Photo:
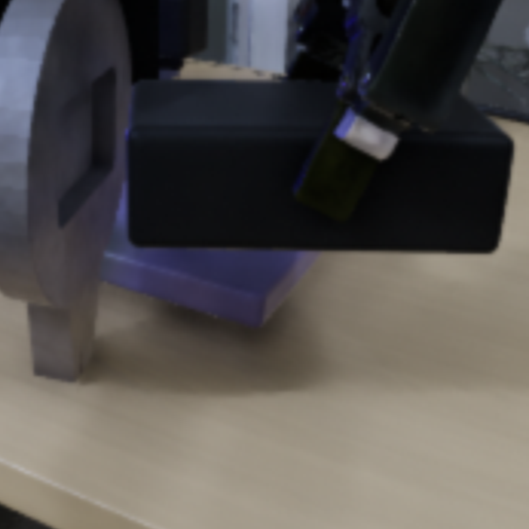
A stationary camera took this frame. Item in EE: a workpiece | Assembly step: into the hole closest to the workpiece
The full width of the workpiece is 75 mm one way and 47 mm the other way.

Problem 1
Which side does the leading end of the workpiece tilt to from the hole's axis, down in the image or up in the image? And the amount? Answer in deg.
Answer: down, 6 degrees

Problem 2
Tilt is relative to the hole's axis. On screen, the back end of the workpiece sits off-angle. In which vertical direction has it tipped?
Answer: Up

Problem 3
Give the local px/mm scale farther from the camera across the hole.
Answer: 0.7

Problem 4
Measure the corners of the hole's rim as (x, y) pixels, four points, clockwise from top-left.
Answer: (57, 109), (115, 63), (114, 167), (58, 233)

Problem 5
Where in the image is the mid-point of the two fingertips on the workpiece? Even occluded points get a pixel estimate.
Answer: (288, 184)

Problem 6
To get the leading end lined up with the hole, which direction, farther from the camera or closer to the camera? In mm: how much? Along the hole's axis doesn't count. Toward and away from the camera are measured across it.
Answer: Hard to tell from this view: probably between 2.0 mm farther and 21.0 mm farther. A closer look or another angle would help.

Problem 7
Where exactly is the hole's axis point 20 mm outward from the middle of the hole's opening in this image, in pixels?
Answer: (136, 147)

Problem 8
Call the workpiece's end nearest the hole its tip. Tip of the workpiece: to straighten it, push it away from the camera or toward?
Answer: Away

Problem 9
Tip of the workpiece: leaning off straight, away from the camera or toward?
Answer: Toward

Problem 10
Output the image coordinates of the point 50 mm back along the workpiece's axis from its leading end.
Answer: (255, 158)

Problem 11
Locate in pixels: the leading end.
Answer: (130, 157)

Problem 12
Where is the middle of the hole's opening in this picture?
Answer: (89, 142)

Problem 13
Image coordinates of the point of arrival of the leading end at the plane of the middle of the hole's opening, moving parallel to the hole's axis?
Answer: (85, 152)

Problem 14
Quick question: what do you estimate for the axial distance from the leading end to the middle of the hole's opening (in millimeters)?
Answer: 18.8 mm
